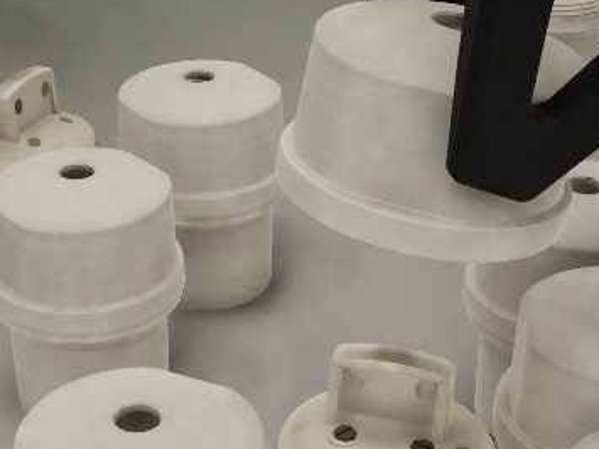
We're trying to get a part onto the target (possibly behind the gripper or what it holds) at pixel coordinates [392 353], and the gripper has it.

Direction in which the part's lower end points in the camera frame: [-0.12, 0.85, 0.50]
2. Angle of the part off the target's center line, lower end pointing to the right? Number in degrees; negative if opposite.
-9
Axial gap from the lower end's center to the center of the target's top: 39 mm
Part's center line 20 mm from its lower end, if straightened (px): (424, 85)
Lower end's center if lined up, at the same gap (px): (402, 170)
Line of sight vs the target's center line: 57°
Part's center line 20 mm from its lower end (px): (443, 85)
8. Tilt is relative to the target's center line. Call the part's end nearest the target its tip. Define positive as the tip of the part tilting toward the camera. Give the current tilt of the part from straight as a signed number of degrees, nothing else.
3
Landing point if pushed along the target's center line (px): (405, 380)
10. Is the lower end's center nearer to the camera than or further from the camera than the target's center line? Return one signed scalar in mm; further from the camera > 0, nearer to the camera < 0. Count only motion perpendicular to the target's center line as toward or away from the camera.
-9
